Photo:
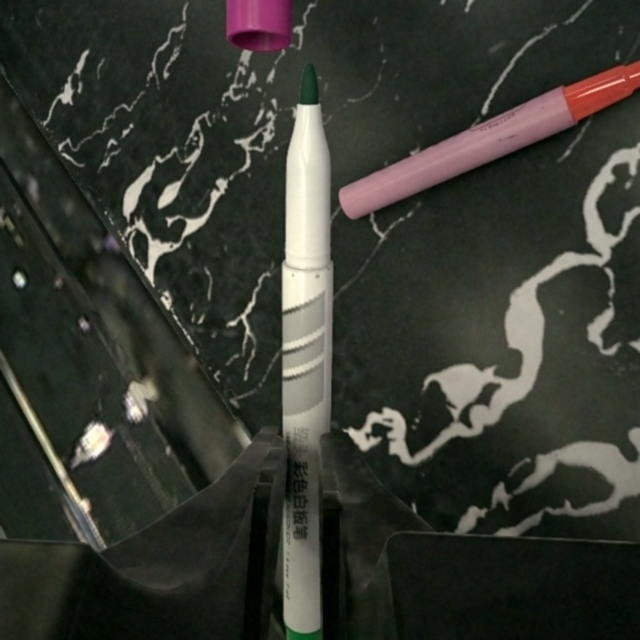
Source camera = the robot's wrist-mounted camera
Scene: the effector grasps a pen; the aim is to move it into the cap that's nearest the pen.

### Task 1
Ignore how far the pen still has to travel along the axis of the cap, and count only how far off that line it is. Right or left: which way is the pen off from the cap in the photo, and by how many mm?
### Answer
Right, 8.5 mm

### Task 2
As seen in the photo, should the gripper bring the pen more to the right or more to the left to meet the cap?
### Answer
It should bring it more to the left.

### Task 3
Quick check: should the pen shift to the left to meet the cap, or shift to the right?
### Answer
It should shift to the left.

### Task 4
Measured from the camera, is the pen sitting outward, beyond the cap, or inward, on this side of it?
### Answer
Outward

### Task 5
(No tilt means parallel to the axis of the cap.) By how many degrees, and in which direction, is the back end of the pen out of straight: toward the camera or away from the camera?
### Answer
19°, away from the camera

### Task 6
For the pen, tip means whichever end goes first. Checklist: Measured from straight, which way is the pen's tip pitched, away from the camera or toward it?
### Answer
The tip is pitched 19° toward the camera.
